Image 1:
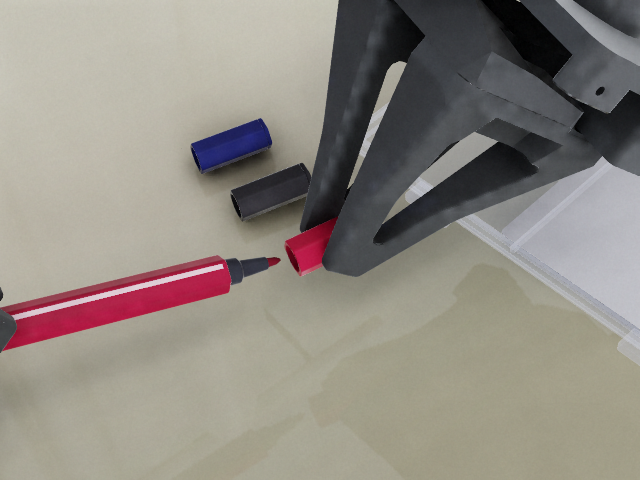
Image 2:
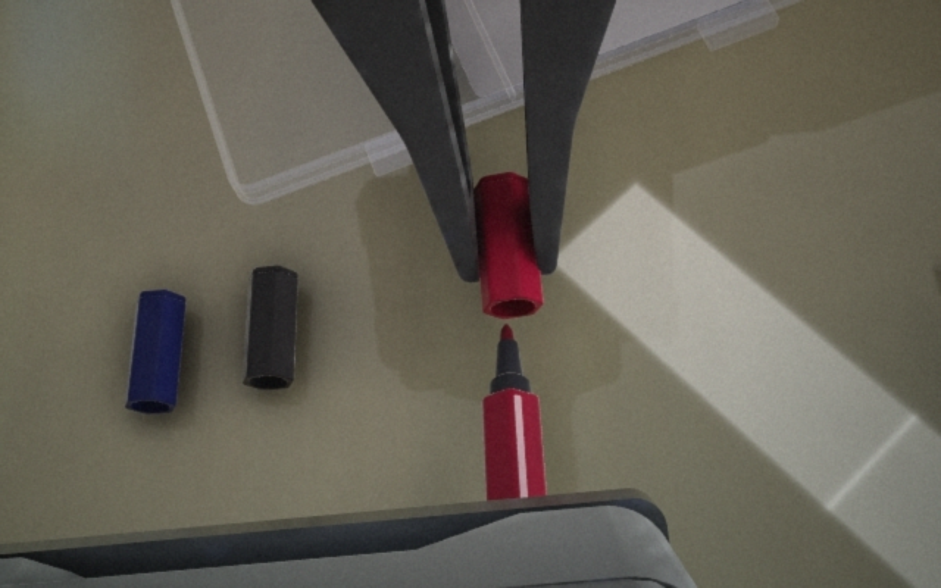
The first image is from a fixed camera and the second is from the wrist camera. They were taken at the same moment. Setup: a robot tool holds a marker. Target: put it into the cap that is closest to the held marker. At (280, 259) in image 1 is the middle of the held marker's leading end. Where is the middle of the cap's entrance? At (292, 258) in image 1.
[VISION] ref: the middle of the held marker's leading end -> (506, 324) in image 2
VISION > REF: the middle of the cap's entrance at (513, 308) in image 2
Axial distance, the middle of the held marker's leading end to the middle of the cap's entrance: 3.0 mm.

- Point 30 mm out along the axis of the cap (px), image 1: (196, 303)
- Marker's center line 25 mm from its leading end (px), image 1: (198, 279)
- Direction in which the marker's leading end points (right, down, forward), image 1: [0.88, -0.22, 0.41]
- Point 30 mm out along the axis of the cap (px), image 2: (527, 466)
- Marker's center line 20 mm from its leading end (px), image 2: (511, 416)
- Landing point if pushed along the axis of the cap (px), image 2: (504, 309)
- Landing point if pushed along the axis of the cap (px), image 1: (290, 255)

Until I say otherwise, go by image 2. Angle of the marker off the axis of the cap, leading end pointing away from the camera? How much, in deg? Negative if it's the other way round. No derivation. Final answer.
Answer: 16

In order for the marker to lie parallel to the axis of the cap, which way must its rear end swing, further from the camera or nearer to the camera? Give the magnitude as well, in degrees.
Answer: 16° further

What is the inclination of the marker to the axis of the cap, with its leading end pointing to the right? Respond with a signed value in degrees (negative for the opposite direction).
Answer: 1

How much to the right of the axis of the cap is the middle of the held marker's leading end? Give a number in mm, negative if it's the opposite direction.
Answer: -2

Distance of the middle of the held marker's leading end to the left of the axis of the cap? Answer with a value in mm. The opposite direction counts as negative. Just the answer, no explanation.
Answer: 2

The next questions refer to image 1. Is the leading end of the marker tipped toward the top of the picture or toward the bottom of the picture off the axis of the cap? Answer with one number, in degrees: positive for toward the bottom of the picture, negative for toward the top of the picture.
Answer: 10

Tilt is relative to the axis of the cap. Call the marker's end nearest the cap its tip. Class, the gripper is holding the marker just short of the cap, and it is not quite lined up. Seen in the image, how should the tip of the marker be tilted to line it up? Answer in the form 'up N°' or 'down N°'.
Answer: up 10°

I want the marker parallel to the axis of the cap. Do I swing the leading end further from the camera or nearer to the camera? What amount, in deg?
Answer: 12° nearer
